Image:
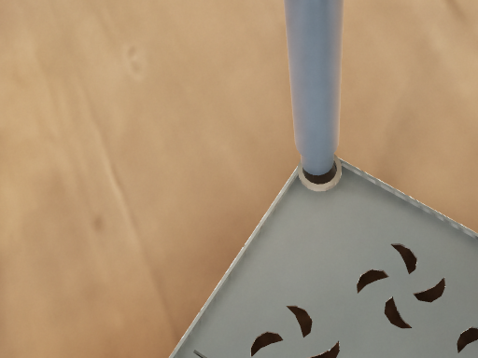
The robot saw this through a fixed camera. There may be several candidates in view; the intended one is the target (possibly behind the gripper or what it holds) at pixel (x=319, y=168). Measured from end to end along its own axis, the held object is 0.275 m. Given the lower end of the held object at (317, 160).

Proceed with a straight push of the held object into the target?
No. Move the held object 1 mm right and 3 mm toward the camera. Then guide it straight in.
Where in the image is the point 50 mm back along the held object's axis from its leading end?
(316, 98)
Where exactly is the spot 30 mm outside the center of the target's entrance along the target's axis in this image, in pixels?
(318, 135)
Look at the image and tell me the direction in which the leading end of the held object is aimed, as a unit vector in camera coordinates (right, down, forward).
[0.10, 0.38, 0.92]
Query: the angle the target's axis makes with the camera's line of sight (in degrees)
22.7°
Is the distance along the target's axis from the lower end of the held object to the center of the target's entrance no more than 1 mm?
Yes
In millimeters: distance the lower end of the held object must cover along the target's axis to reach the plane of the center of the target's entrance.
1 mm
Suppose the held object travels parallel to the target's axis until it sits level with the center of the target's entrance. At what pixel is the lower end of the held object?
(317, 160)
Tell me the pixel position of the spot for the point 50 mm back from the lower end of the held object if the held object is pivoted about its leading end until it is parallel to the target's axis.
(314, 99)
